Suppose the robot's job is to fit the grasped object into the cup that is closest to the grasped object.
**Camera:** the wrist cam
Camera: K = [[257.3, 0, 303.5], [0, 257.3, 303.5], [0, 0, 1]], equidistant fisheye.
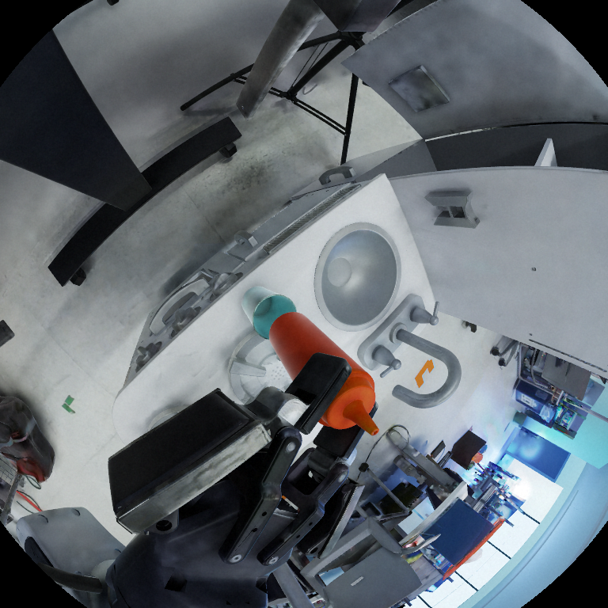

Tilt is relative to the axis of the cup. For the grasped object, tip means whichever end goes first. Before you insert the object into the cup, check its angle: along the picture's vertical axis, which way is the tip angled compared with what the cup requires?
Up
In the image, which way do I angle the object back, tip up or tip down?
Tip down
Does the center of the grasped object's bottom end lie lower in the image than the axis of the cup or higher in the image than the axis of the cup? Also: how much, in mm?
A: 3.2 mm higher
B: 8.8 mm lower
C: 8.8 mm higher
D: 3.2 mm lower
C
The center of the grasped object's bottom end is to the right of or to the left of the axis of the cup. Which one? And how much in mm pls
left, 9.6 mm
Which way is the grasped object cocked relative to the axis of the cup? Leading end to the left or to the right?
right
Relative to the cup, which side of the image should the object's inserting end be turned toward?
Left
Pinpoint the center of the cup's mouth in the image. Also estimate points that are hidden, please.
(275, 318)
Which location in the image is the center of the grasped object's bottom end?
(290, 332)
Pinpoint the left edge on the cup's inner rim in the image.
(253, 321)
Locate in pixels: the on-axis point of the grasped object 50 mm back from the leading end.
(317, 366)
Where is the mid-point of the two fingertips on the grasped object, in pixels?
(350, 379)
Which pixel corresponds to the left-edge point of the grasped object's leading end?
(268, 335)
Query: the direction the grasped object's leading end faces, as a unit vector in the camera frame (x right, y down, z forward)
[-0.37, -0.31, 0.88]
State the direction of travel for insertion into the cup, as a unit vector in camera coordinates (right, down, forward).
[-0.44, -0.25, 0.86]
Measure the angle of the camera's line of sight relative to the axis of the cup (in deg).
27 degrees
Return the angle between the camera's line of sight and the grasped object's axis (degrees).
31 degrees
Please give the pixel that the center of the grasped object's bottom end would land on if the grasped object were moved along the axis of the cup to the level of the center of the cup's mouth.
(265, 310)
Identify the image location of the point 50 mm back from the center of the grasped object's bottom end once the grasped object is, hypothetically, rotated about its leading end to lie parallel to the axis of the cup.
(323, 361)
